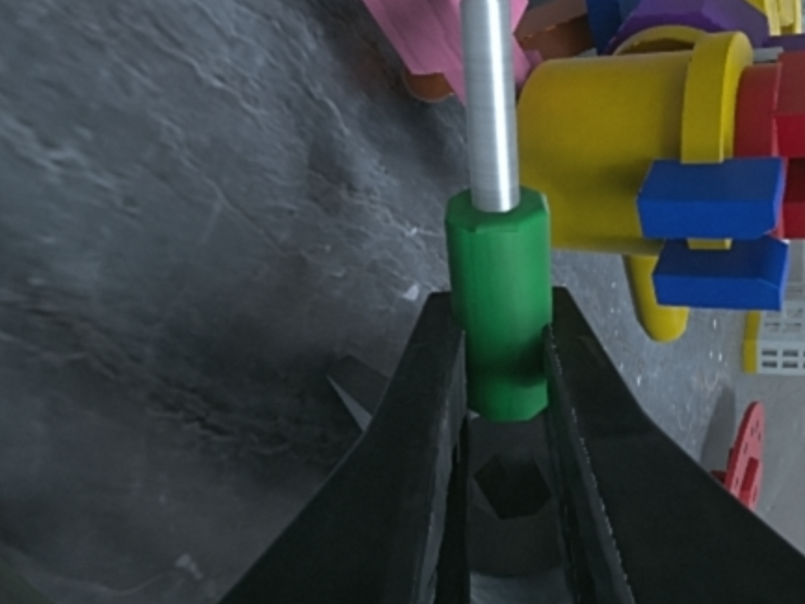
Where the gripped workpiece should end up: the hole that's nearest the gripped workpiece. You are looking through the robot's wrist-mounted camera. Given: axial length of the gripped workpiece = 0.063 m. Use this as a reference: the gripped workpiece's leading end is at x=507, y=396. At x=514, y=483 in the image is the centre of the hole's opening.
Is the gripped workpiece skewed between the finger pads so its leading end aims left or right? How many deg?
0°

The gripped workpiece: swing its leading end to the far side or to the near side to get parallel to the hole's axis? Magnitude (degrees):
Far side, 4°

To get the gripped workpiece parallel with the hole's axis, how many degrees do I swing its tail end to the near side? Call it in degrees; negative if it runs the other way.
4

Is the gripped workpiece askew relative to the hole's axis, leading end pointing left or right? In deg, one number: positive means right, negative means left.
-14

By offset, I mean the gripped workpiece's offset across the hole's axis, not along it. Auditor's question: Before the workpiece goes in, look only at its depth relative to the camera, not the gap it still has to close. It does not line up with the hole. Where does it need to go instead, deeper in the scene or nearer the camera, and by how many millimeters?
Deeper in the scene, 3.4 mm

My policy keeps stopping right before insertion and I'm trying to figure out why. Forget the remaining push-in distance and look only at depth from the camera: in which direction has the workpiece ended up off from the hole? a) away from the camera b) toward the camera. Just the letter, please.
b

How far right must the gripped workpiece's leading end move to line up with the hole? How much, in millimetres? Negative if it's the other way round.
-5.3

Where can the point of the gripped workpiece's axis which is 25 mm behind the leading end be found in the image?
x=499, y=259

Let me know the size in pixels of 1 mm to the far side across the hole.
4.4

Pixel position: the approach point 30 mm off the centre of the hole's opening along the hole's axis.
x=463, y=386

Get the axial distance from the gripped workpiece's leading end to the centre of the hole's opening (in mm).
27.8 mm

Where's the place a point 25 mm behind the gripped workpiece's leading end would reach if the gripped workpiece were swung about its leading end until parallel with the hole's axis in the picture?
x=457, y=279

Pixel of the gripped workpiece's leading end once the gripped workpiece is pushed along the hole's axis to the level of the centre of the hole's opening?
x=548, y=484
